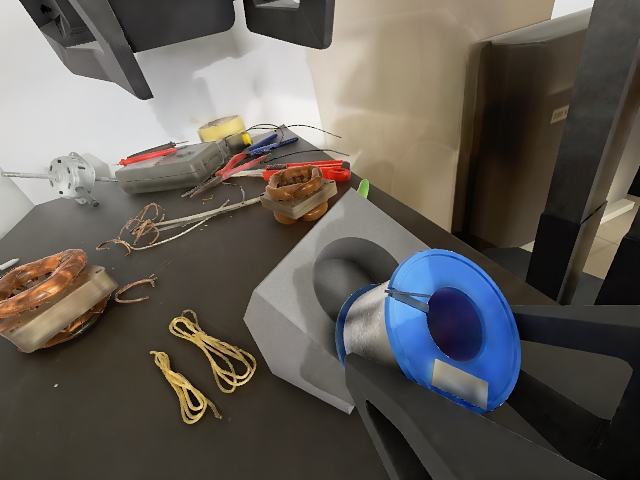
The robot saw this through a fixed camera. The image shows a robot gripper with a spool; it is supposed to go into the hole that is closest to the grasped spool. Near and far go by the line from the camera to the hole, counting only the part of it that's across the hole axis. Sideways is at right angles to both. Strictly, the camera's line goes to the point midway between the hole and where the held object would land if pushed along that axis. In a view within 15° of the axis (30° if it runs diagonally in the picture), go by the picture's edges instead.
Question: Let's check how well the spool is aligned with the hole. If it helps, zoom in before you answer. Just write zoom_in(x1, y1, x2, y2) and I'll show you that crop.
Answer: zoom_in(190, 100, 570, 480)
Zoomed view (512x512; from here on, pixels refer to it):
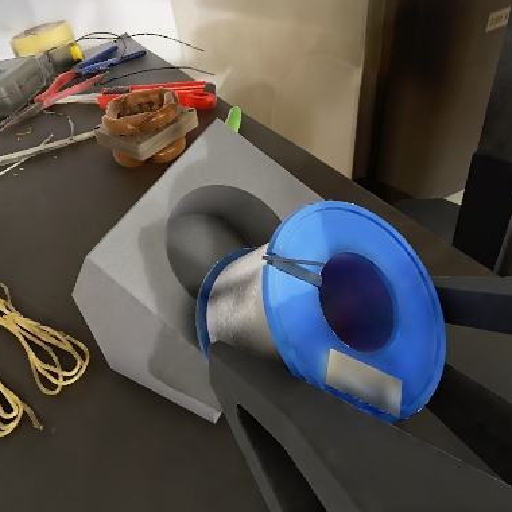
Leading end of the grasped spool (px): [264, 322]
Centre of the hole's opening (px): [232, 246]
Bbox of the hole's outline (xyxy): [165, 184, 295, 318]
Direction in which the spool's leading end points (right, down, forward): [-0.34, 0.40, 0.85]
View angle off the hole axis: 34.2 degrees
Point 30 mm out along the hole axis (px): [277, 207]
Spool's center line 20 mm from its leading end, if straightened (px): [300, 306]
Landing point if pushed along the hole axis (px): [260, 324]
